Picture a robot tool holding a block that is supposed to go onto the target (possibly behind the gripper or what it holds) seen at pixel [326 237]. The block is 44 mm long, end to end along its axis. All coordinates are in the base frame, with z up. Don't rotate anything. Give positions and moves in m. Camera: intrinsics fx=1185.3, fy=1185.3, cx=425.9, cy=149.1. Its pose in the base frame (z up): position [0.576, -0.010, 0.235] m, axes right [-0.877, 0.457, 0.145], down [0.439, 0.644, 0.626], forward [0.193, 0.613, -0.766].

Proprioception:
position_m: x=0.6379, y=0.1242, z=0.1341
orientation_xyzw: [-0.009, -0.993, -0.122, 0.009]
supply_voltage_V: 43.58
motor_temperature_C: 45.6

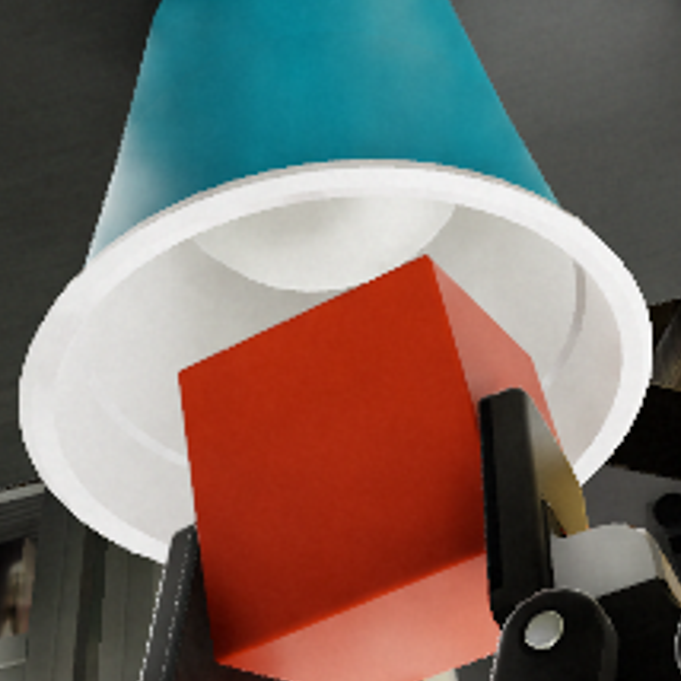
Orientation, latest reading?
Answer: [-0.009, -0.993, -0.122, 0.009]
